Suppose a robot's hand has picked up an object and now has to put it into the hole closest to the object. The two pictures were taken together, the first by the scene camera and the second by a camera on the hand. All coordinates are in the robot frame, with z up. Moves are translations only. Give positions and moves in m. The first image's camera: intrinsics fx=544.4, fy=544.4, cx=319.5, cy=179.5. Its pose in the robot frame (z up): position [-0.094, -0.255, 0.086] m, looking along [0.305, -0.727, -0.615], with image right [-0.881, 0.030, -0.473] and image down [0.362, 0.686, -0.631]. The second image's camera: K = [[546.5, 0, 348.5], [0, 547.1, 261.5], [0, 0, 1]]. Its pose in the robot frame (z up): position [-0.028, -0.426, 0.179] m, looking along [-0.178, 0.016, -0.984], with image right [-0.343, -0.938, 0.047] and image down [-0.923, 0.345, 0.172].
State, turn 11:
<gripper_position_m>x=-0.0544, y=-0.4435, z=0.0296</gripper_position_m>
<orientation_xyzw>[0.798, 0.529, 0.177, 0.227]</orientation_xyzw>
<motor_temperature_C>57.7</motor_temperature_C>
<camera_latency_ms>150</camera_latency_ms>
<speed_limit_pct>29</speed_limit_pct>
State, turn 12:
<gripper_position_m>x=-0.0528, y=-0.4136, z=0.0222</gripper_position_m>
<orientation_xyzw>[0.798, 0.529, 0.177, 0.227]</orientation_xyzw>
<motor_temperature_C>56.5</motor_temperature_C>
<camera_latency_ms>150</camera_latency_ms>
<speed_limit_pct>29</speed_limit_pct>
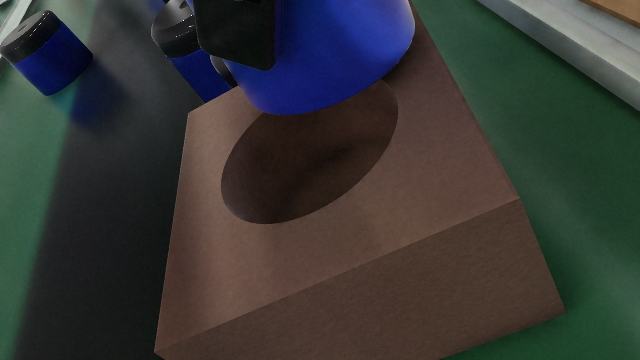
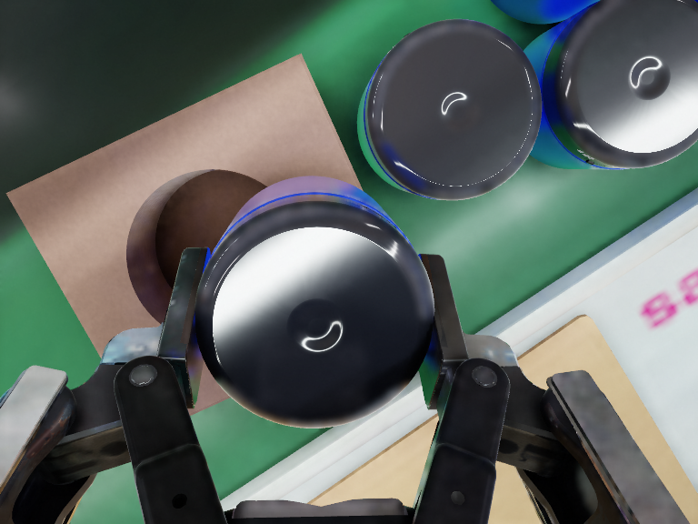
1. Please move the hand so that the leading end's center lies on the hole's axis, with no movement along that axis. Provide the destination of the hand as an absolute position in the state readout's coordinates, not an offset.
x=-0.0404, y=-0.3836, z=0.0222

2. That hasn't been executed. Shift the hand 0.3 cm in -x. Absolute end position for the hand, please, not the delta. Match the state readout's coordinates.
x=-0.0558, y=-0.4136, z=0.0222

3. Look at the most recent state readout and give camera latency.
150 ms
